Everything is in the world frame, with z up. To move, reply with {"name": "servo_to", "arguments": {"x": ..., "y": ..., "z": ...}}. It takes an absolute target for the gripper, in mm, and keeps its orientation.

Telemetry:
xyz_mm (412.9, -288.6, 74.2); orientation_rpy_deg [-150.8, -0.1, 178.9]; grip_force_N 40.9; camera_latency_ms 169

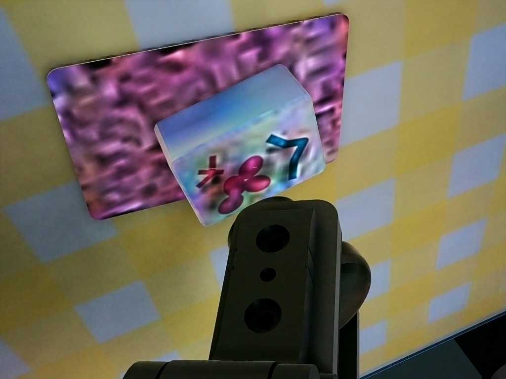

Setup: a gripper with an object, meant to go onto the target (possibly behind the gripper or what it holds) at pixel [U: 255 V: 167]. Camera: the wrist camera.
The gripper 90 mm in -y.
{"name": "servo_to", "arguments": {"x": 412.9, "y": -378.6, "z": 74.2}}
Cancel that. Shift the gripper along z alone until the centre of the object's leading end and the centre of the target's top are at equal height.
{"name": "servo_to", "arguments": {"x": 412.9, "y": -288.6, "z": 53.2}}
